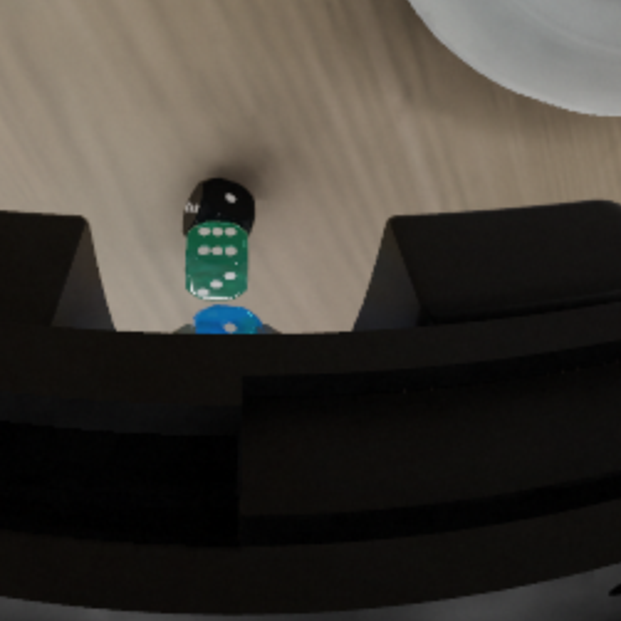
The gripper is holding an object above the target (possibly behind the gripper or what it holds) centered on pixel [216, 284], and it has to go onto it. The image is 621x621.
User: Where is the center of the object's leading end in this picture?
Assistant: (224, 323)
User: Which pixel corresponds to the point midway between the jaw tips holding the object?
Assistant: (222, 340)
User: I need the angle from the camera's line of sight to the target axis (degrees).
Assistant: 51
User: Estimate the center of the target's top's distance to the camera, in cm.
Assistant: 17.1 cm
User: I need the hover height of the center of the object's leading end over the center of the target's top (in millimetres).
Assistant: 9
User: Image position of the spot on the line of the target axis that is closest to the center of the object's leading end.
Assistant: (216, 316)
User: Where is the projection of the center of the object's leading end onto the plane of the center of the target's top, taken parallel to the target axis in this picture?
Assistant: (225, 291)
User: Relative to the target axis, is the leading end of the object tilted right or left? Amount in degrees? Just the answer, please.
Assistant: 0°
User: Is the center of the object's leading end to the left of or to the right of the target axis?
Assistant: Right
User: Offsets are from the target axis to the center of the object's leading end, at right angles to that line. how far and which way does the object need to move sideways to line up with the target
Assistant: 2 mm left
